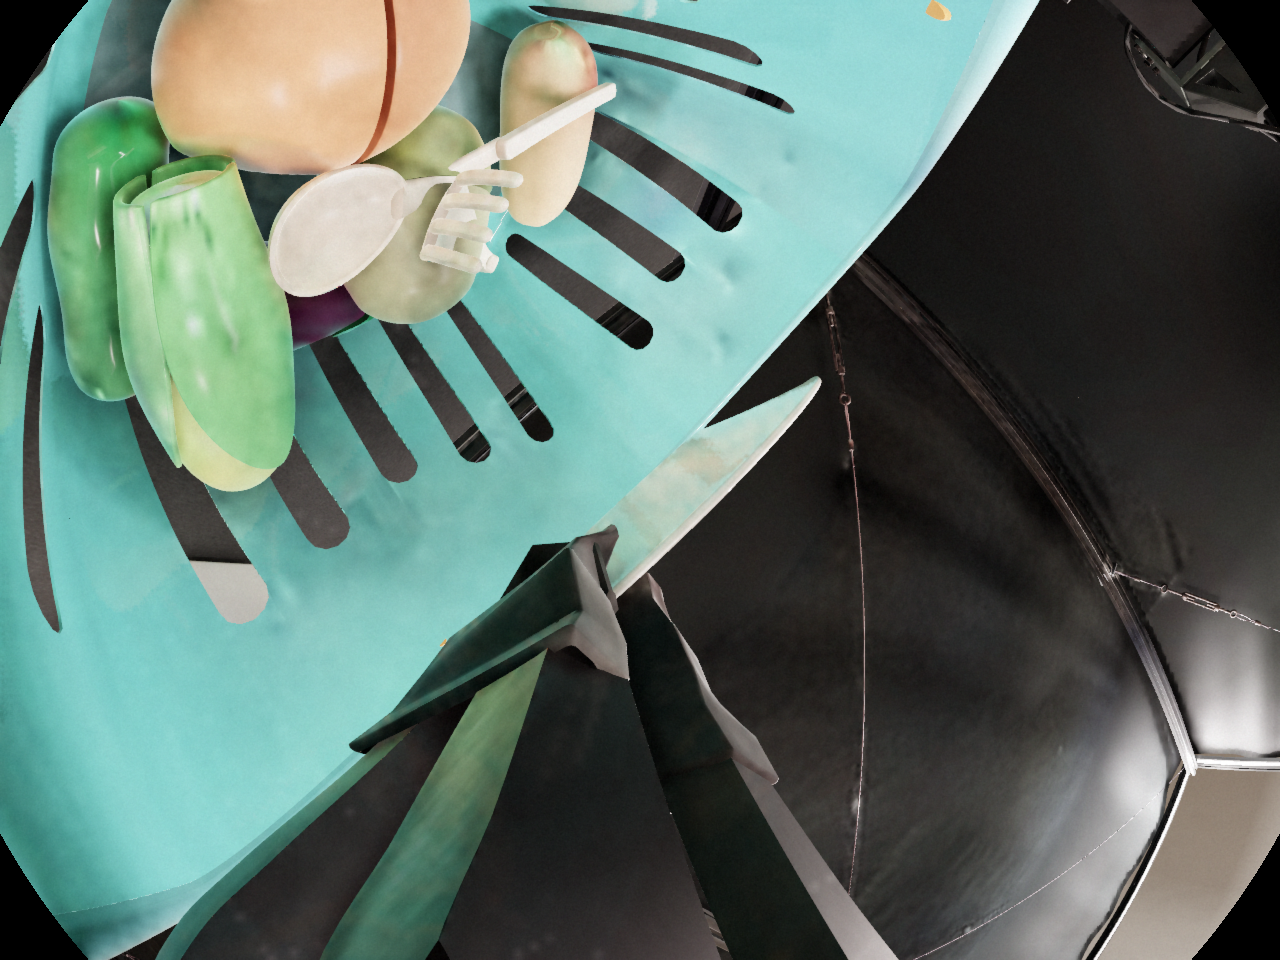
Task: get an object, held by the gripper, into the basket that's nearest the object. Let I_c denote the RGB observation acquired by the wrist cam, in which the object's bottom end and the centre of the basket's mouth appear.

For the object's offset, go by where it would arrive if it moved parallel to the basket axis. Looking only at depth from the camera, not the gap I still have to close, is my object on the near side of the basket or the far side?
It's on the far side.
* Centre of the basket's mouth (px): (657, 415)
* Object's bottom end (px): (619, 507)
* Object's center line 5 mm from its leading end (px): (635, 524)
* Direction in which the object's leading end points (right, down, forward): [-0.68, -0.73, 0.04]
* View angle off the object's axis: 88°
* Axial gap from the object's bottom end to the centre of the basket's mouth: 7 mm
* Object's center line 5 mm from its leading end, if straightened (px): (636, 523)
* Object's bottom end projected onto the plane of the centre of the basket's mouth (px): (596, 485)
